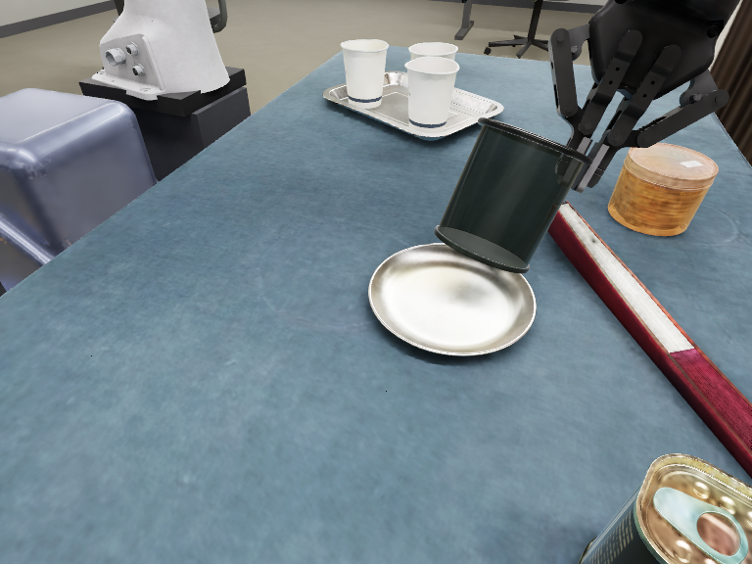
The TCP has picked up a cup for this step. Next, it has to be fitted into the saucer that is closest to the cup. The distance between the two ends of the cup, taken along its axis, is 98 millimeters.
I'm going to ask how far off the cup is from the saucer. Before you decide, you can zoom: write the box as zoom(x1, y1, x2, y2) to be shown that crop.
zoom(330, 70, 720, 460)
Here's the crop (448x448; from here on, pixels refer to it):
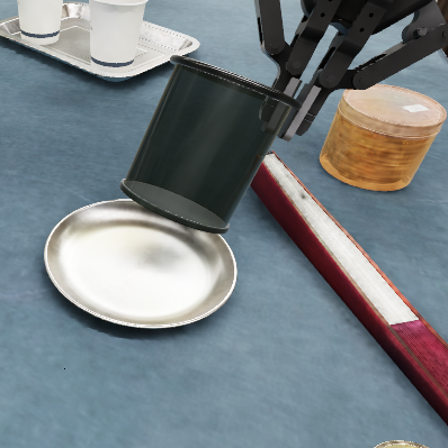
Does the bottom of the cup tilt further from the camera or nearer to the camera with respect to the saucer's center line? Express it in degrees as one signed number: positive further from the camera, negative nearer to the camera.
-23
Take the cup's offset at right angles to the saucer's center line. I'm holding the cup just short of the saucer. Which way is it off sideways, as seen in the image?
Right.
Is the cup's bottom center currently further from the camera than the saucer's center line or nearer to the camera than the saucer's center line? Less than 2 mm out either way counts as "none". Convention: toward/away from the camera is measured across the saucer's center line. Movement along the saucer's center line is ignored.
Further
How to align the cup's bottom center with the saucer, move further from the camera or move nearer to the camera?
Nearer
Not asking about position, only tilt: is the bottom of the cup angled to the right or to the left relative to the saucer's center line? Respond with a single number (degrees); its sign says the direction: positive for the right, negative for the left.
-14
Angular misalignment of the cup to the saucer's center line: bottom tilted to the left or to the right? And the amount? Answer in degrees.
Left, 14°
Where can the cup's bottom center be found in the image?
[172, 207]
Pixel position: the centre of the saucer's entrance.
[138, 254]
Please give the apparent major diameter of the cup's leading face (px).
117 px
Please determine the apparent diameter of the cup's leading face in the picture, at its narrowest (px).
23 px
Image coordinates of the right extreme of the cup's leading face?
[226, 230]
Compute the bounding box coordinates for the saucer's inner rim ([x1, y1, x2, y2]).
[47, 201, 232, 324]
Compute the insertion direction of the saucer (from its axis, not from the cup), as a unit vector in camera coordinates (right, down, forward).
[-0.02, 0.76, 0.65]
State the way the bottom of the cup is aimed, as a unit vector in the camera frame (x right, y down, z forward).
[-0.35, 0.88, 0.33]
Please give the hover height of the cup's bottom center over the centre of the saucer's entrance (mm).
29 mm
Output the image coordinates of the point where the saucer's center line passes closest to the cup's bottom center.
[143, 224]
